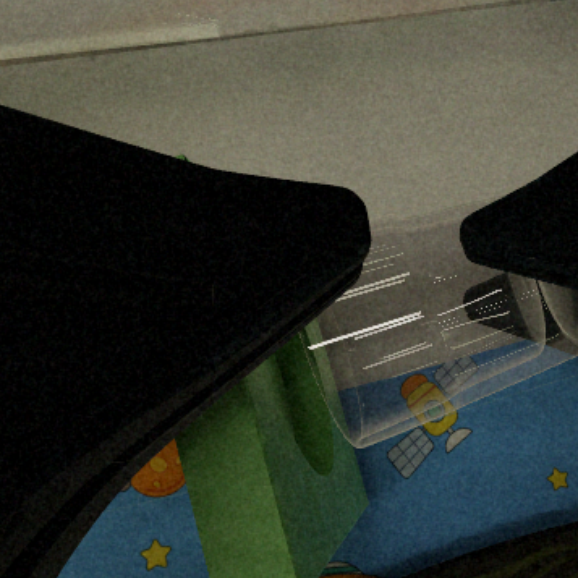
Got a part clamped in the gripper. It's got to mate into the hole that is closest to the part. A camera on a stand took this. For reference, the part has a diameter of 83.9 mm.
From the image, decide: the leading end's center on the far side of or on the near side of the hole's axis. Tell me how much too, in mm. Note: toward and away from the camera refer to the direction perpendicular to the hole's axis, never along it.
Can't tell exactly from this view: somewhere between 3.0 mm to the near side and 9.0 mm to the far side. A closer look or another angle would help.
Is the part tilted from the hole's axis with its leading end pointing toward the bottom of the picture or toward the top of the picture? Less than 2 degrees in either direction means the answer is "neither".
neither
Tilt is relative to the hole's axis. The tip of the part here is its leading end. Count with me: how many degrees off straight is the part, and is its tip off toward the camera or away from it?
2 degrees, away from the camera.
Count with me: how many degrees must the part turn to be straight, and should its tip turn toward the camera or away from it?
2 degrees, toward the camera.
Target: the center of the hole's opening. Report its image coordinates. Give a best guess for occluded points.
[298, 368]
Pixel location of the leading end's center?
[327, 344]
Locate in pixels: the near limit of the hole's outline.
[270, 378]
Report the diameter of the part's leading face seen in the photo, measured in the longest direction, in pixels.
220
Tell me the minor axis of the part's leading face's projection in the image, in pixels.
41
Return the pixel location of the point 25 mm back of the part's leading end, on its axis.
[388, 324]
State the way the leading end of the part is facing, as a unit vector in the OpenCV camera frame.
[-0.95, 0.30, 0.07]
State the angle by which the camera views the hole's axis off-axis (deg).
78
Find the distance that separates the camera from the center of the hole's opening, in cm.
22.0 cm
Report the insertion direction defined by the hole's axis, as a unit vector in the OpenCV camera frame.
[-0.96, 0.29, 0.04]
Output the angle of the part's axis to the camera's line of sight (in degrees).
80
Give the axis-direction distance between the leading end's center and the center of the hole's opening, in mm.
13.3
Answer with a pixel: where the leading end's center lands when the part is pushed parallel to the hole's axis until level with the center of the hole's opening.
[294, 354]
